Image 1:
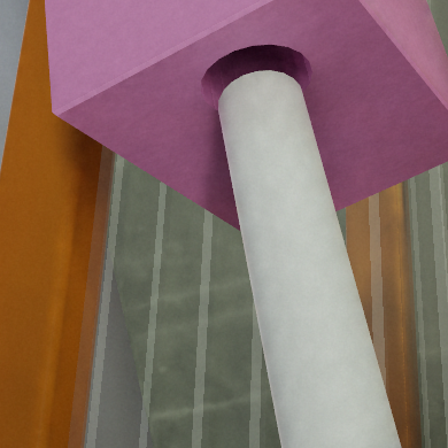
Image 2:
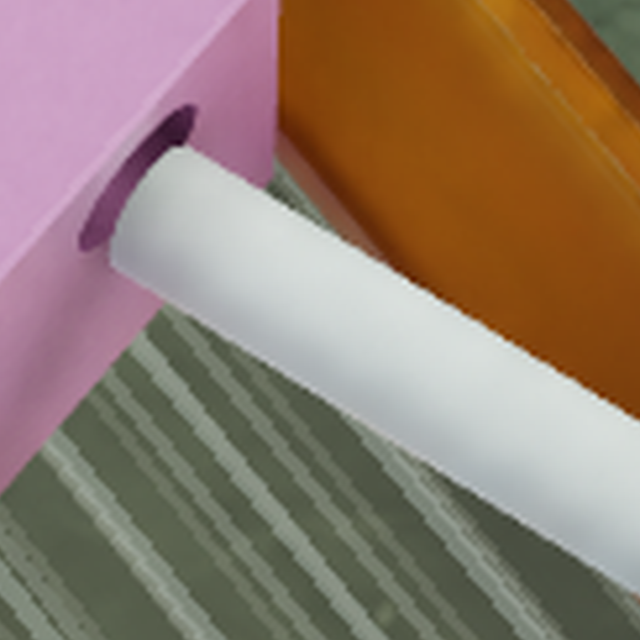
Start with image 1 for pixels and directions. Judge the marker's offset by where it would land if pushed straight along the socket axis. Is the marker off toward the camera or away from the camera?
away from the camera
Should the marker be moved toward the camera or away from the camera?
toward the camera
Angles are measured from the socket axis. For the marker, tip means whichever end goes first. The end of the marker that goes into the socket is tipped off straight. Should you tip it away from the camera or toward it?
toward
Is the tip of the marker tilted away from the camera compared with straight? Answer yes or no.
yes
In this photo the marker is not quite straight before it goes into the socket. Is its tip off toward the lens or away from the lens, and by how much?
Away from the lens, 9°
